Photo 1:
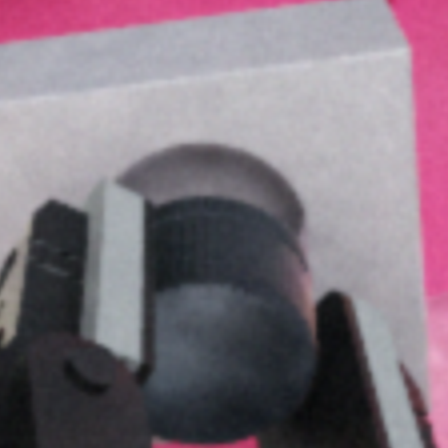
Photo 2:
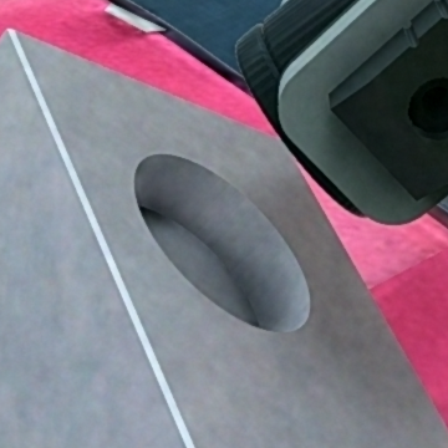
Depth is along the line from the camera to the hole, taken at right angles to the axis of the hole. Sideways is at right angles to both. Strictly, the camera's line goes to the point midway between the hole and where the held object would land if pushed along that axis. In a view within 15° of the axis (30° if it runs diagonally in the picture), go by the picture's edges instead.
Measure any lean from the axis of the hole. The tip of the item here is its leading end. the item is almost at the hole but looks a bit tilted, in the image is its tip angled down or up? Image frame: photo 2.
its tip is angled up.
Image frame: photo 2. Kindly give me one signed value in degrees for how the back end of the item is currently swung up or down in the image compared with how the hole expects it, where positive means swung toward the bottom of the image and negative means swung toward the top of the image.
+7°
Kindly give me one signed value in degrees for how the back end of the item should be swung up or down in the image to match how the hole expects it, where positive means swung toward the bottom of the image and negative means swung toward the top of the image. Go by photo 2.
-7°
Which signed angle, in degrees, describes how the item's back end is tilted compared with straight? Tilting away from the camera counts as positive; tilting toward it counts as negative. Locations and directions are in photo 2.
+7°
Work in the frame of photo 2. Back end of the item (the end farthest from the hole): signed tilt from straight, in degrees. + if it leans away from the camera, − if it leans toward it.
7°
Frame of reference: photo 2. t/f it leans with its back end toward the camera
false
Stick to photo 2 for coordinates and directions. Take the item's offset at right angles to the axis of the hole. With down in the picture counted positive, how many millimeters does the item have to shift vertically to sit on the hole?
3.2 mm
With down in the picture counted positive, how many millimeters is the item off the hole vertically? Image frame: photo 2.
-3.2 mm
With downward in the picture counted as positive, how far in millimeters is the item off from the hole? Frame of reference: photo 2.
-3.2 mm
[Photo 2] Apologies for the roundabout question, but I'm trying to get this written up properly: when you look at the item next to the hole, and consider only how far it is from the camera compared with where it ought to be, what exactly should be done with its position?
Move it farther from the camera
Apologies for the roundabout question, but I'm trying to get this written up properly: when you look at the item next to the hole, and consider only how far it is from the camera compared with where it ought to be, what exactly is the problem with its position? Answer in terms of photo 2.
It's too close to the camera
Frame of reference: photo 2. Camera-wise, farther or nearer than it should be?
Nearer
